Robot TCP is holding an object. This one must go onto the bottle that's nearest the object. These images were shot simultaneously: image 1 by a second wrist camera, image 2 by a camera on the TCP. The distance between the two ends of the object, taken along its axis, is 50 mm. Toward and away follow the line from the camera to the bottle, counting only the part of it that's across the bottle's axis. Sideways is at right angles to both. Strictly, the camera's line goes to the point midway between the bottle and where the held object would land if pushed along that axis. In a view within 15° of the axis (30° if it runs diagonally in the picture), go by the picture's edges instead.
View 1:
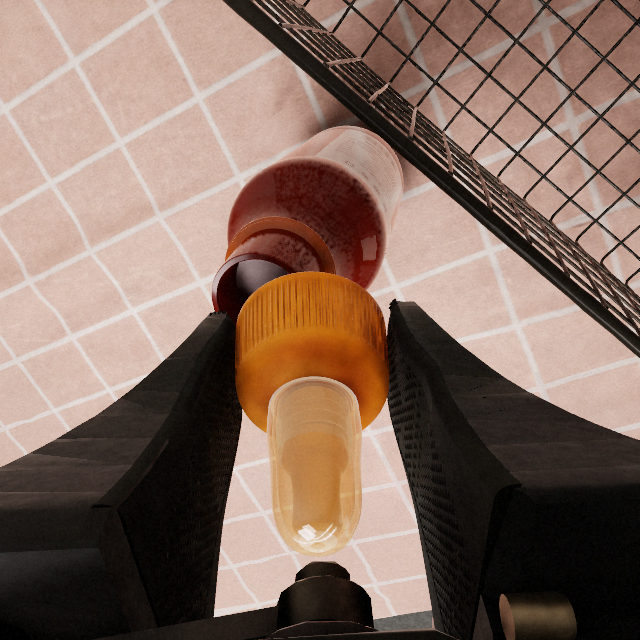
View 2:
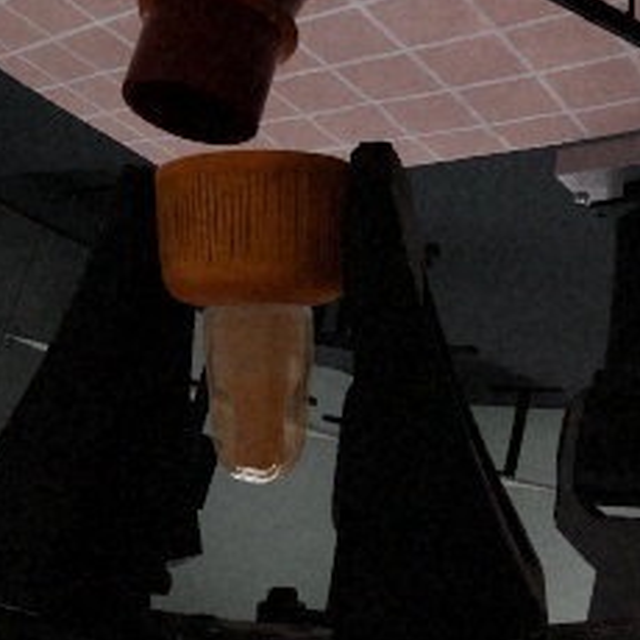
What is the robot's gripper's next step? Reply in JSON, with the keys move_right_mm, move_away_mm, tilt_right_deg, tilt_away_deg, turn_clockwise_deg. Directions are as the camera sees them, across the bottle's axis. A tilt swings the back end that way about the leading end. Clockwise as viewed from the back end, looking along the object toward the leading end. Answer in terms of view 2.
{"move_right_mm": -13.7, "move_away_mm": 3.9, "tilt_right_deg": -16, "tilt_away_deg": -6, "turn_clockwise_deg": 0}
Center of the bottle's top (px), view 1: [259, 302]
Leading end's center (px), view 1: [310, 332]
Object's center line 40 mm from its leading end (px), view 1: [313, 491]
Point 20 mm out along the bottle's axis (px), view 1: [231, 342]
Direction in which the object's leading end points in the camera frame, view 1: [-0.02, -0.62, 0.78]
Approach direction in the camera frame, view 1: [0.19, -0.44, 0.88]
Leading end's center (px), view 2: [255, 173]
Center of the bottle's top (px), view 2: [188, 113]
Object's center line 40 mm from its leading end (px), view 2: [256, 422]
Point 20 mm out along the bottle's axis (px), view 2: [152, 221]
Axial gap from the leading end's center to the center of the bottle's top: 8.3 mm
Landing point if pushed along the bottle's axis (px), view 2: [268, 128]
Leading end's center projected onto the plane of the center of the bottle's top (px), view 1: [318, 316]
